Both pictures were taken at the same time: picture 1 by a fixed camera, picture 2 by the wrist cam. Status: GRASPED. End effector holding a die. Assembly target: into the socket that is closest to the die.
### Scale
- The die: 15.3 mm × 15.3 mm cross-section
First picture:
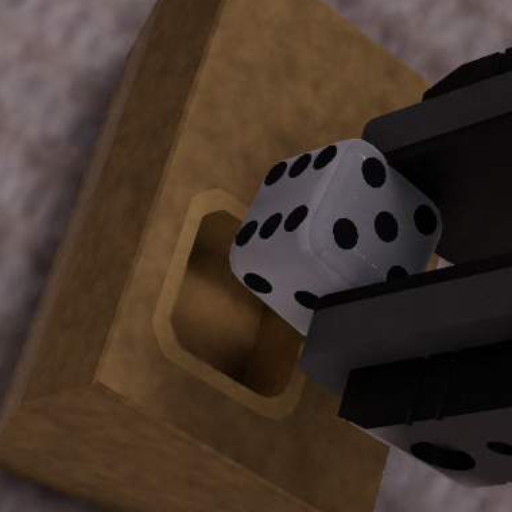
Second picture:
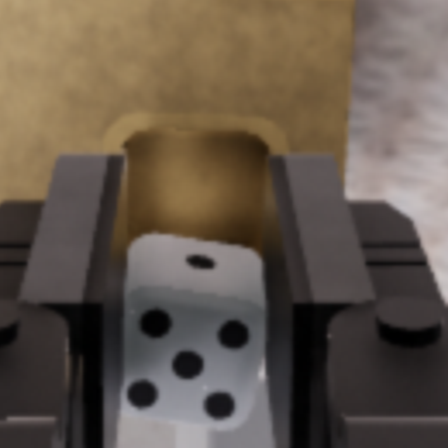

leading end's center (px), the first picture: (289, 254)
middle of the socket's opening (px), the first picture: (245, 304)
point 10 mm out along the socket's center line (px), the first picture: (303, 287)
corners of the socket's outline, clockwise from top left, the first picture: (208, 198), (321, 274), (282, 409), (163, 336)
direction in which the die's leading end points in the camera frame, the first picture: [-0.65, 0.17, 0.74]
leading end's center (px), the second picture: (188, 296)
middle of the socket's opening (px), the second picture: (194, 201)
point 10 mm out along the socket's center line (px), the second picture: (192, 235)
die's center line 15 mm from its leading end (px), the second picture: (187, 363)
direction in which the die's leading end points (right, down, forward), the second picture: [-0.06, -0.25, 0.97]
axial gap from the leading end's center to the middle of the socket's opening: 13.7 mm
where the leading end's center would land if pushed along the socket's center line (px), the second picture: (192, 245)
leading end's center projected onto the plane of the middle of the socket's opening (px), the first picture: (208, 279)
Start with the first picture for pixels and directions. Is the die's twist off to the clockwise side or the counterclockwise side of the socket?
clockwise
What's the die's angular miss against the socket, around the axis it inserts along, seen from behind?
8 degrees clockwise
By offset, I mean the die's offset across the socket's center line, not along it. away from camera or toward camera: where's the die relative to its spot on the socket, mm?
toward camera, 4.0 mm
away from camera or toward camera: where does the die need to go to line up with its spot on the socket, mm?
away from camera, 4.0 mm
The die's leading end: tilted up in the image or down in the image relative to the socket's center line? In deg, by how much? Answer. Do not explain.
up, 1 degree
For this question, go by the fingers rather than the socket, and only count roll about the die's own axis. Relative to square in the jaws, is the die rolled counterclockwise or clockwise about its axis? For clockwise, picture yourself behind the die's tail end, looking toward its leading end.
clockwise
